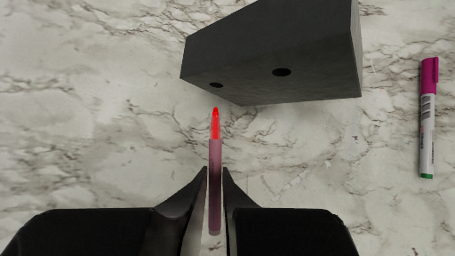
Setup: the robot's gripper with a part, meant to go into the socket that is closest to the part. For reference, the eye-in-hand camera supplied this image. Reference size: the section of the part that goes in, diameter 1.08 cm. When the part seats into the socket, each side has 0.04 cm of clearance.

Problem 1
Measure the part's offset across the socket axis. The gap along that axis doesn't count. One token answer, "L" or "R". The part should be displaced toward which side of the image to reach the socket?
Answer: L
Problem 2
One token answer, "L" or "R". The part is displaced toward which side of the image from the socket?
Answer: R
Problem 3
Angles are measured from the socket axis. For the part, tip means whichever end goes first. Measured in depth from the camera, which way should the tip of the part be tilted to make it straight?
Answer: Away from the camera
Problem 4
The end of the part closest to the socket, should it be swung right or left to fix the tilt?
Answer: It should be swung right.
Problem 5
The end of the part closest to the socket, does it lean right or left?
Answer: It leans left.
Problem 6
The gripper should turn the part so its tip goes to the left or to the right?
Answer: So the tip goes to the right.
